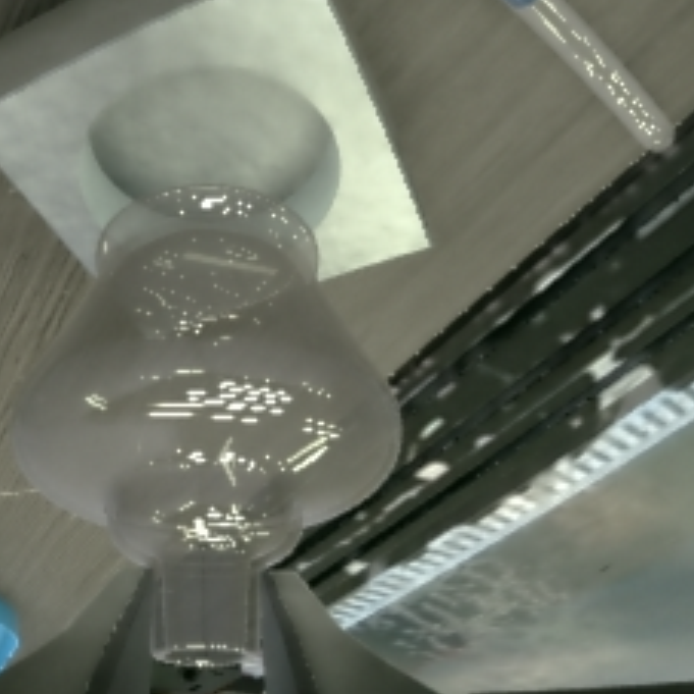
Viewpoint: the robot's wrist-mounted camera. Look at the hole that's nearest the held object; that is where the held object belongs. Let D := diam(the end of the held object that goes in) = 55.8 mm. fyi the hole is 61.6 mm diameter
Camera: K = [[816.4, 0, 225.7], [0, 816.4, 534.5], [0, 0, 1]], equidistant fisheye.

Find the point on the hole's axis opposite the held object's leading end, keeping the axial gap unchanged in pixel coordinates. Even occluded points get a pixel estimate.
(209, 227)

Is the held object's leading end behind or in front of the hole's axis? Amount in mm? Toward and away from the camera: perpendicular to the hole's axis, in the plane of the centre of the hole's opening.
8.2 mm behind

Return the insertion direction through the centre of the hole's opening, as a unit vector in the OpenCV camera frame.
[-0.02, -0.87, 0.48]

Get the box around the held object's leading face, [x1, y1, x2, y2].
[97, 179, 317, 315]

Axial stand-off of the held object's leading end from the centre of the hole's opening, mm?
19.0 mm

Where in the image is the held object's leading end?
(207, 254)

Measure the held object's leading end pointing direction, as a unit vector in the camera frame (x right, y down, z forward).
[0.00, -0.95, 0.32]

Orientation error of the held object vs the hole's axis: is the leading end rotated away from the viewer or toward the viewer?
toward

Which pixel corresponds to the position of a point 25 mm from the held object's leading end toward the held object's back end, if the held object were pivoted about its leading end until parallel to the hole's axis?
(207, 334)

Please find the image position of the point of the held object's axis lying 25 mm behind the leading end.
(206, 347)

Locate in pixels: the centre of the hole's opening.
(209, 177)

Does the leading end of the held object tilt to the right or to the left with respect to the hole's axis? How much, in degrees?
1° right

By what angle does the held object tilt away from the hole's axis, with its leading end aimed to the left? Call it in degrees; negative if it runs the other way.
-1
